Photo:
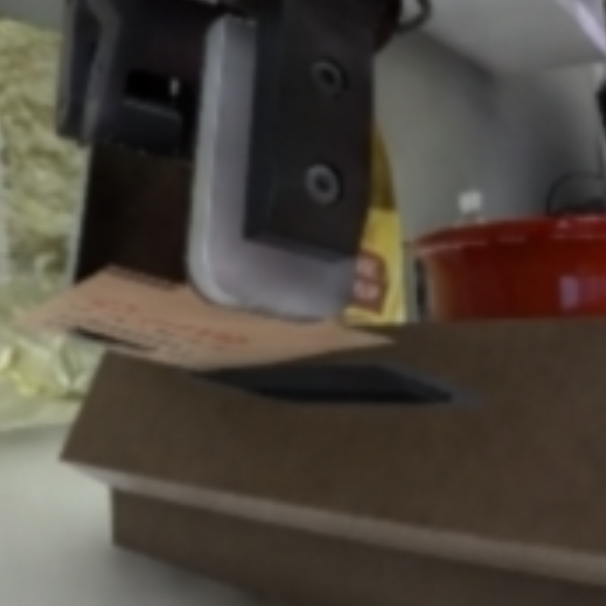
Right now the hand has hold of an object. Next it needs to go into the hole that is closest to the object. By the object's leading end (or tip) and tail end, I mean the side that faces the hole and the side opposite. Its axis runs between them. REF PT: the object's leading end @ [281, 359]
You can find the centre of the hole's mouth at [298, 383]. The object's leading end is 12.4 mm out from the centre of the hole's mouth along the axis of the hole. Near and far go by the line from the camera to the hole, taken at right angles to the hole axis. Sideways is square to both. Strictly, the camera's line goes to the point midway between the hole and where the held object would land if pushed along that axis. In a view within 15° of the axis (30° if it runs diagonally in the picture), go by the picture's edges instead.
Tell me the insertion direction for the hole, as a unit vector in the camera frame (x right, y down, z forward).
[0.72, 0.45, 0.53]
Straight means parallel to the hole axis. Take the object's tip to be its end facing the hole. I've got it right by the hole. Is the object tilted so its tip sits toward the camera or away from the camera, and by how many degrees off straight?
Tip toward the camera, 8°
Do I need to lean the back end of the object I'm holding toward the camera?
Yes.
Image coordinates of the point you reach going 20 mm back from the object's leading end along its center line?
[177, 334]
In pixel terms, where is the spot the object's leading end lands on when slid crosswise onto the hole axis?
[256, 352]
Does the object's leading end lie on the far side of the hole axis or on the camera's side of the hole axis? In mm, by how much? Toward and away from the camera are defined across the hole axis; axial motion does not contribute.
6.9 mm to the camera's side
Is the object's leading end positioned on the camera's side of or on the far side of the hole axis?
camera's side
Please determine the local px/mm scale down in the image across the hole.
5.3
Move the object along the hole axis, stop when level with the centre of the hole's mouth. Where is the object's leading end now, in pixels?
[323, 391]
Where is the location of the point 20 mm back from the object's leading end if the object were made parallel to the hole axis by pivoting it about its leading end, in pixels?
[202, 301]
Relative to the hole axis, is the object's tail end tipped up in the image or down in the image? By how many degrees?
20° down
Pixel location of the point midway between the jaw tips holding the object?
[169, 342]
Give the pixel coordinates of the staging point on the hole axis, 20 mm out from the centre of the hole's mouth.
[228, 332]
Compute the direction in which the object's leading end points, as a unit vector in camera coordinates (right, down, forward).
[0.92, 0.20, 0.34]
